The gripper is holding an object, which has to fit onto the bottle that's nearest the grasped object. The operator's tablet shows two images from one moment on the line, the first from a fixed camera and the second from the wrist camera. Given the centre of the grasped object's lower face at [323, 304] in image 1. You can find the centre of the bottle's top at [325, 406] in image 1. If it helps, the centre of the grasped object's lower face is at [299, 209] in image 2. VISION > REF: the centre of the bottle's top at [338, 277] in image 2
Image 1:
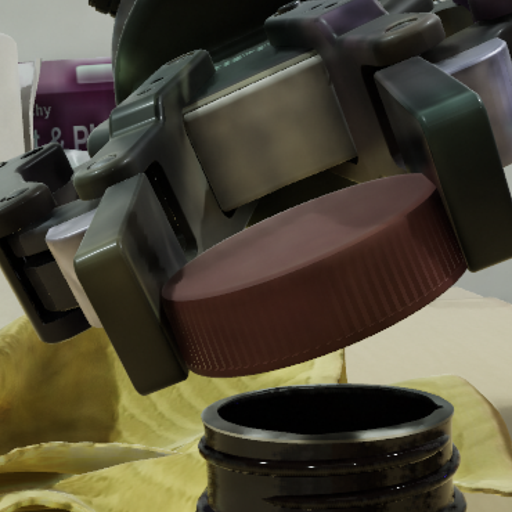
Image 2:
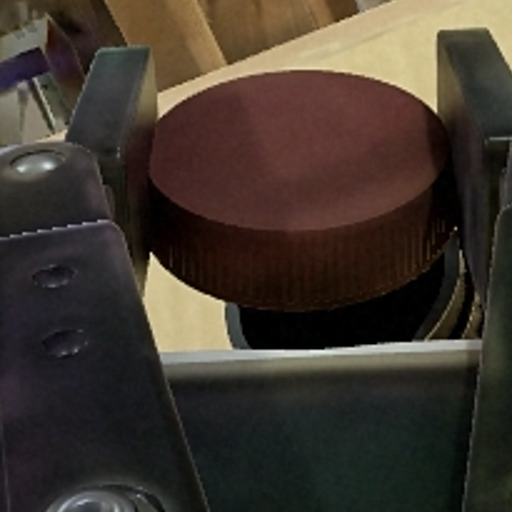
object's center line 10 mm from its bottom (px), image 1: [296, 238]
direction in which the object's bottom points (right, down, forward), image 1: [0.40, 0.88, 0.25]
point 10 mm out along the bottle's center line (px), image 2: [313, 230]
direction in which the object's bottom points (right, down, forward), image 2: [0.05, 0.93, 0.37]
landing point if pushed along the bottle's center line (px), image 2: [336, 278]
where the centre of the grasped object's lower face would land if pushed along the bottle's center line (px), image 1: [327, 406]
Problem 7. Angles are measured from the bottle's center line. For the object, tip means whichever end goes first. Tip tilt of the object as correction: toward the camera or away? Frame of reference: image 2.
As correction, the tip should be tilted 4.6° away from the camera.
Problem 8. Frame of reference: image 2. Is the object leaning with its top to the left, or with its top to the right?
Top to the right
